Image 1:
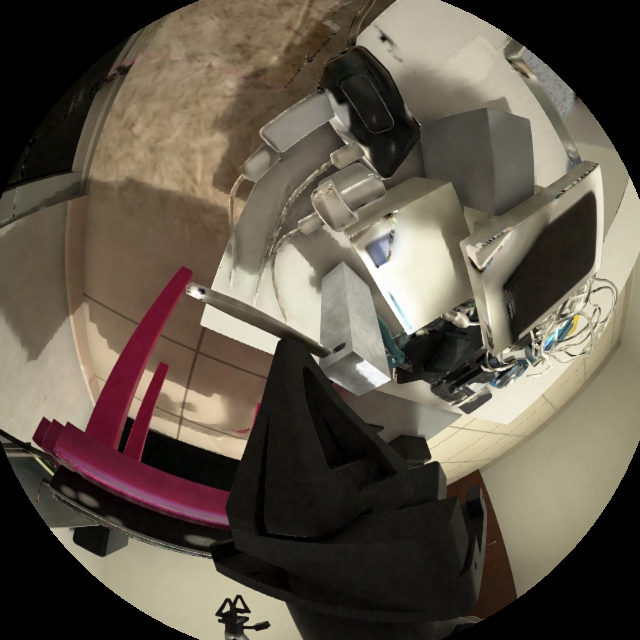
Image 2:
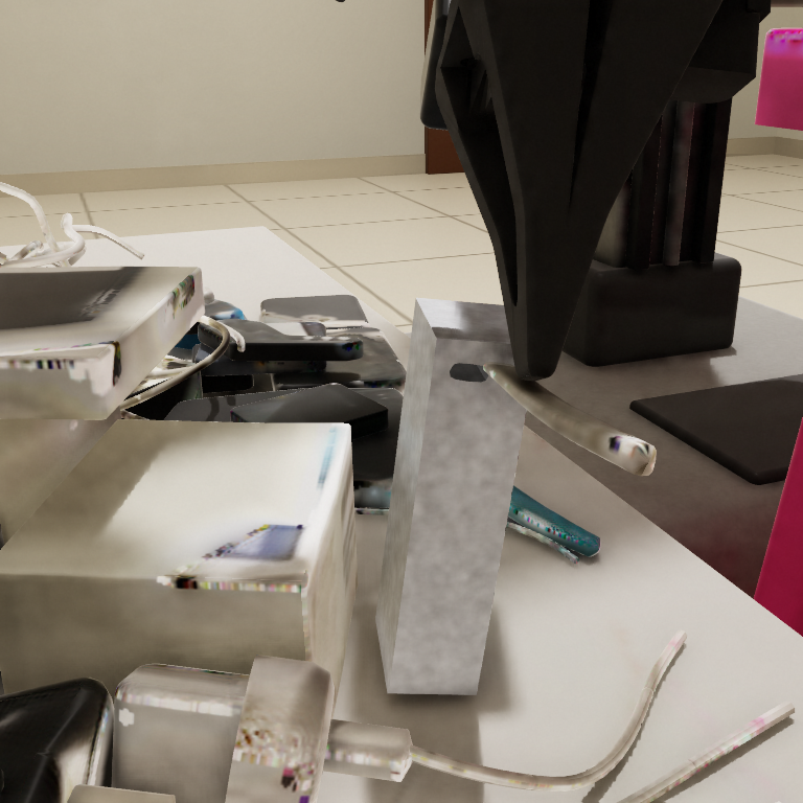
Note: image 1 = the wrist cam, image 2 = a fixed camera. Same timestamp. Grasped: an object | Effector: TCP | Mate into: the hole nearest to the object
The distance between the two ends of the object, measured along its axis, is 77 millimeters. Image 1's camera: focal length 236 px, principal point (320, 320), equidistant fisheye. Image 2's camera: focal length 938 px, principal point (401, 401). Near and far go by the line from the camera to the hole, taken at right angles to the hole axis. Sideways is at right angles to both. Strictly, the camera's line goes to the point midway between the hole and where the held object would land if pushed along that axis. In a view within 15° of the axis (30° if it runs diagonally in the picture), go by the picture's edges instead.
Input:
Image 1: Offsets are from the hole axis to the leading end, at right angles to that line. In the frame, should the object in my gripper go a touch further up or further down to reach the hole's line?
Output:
up

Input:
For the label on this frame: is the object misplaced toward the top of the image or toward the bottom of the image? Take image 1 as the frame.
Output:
Bottom

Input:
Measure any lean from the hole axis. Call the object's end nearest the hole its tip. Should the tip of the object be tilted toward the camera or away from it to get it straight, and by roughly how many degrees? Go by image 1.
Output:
Toward the camera, 5°

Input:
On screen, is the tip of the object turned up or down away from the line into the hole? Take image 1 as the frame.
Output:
up

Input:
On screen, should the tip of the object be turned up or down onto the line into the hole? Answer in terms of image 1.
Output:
down

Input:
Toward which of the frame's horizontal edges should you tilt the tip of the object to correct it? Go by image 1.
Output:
Toward the bottom edge

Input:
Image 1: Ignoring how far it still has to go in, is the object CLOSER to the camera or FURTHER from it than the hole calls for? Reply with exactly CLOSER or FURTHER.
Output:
FURTHER
